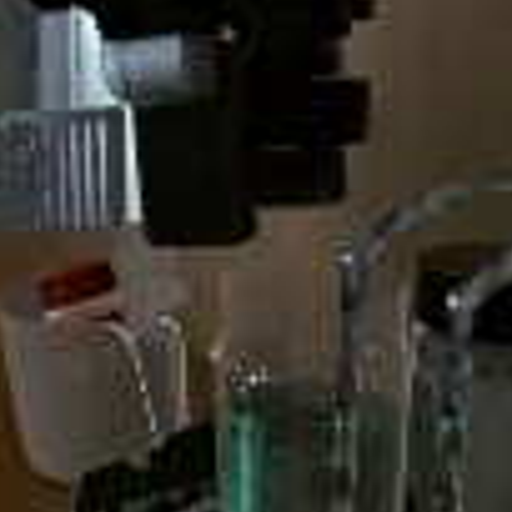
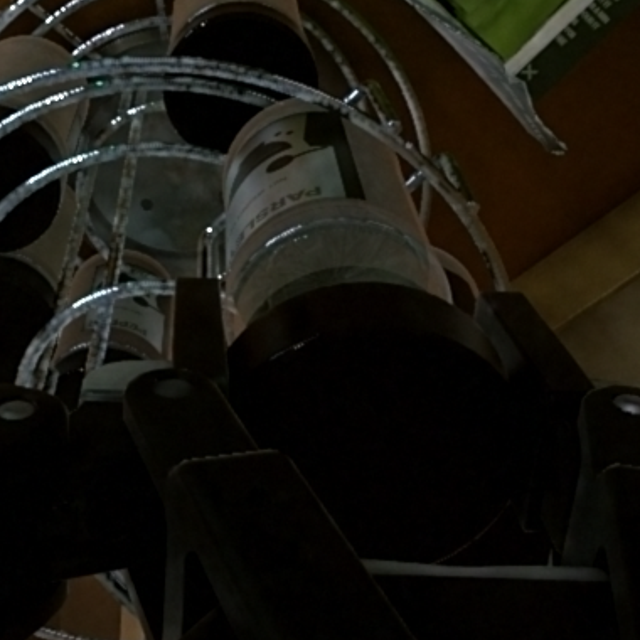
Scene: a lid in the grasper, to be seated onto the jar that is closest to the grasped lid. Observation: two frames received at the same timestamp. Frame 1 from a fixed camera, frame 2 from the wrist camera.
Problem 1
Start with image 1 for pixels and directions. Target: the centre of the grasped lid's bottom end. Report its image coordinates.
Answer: (262, 135)
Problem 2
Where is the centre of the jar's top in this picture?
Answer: (313, 342)
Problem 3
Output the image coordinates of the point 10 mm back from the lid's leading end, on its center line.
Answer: (263, 87)
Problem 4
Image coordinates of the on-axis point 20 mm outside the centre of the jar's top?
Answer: (315, 253)
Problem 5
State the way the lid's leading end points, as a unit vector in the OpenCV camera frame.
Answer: [-0.03, 0.95, 0.30]
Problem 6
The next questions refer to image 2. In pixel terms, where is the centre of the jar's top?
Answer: (338, 323)
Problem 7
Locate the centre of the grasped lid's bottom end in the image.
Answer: (355, 410)
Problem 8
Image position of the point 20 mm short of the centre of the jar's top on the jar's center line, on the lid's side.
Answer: (349, 381)
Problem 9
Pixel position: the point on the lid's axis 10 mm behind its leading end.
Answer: (364, 452)
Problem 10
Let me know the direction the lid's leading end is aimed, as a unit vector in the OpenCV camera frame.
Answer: [0.02, -0.49, 0.87]
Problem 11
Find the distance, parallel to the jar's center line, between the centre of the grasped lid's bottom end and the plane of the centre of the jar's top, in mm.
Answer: 44.6 mm
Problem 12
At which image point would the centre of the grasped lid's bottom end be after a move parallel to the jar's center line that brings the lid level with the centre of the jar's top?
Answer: (328, 272)
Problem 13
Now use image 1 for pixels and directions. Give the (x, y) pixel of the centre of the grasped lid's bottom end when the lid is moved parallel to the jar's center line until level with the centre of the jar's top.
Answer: (261, 339)
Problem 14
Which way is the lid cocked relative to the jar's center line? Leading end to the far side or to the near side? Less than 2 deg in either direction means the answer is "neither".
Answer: neither
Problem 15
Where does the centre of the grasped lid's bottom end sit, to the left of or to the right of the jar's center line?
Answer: Left
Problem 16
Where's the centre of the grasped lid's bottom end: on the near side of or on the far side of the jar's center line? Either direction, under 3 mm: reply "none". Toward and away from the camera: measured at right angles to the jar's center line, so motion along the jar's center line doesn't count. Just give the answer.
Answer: none
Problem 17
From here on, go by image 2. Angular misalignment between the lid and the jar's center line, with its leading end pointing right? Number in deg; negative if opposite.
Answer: 0
